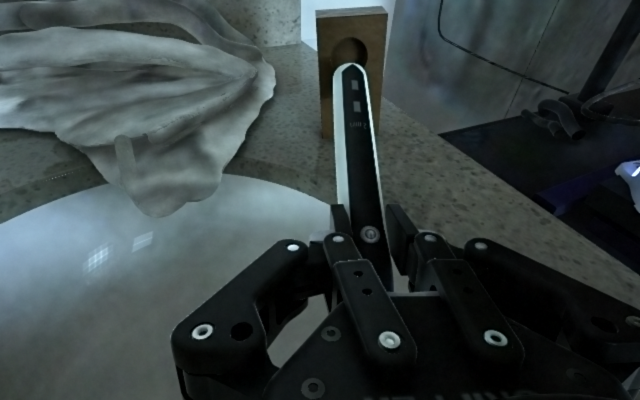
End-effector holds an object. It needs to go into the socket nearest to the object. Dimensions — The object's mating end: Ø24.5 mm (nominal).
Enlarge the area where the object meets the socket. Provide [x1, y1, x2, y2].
[250, 0, 450, 200]
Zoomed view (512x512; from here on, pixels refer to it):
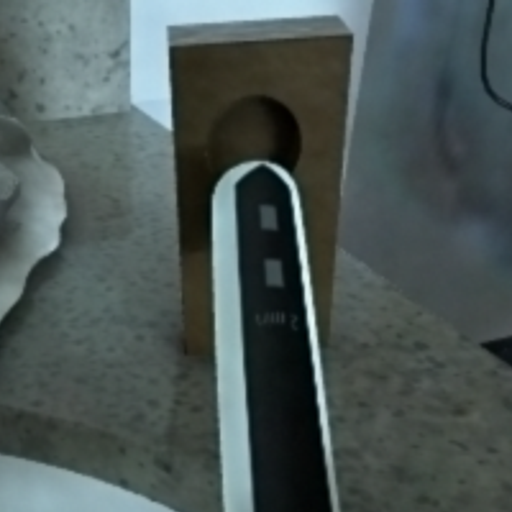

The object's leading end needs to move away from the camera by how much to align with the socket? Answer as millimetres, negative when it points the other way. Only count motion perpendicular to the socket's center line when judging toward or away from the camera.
-5

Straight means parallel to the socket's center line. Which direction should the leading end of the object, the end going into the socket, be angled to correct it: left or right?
left

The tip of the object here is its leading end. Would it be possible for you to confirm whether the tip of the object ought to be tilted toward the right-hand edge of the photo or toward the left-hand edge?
It ought to be tilted toward the left-hand edge.

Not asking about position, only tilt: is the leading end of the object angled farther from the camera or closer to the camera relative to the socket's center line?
closer

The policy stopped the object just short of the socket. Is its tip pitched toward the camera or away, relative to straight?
Its tip is pitched toward the camera.

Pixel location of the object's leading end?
[254, 194]

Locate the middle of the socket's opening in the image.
[253, 148]

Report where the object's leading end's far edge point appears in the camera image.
[264, 224]

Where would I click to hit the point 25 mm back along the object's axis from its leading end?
[260, 261]

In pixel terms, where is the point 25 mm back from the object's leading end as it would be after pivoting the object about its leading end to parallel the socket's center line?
[263, 231]

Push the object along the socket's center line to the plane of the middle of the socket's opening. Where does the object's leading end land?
[247, 169]

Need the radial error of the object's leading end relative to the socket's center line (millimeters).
6
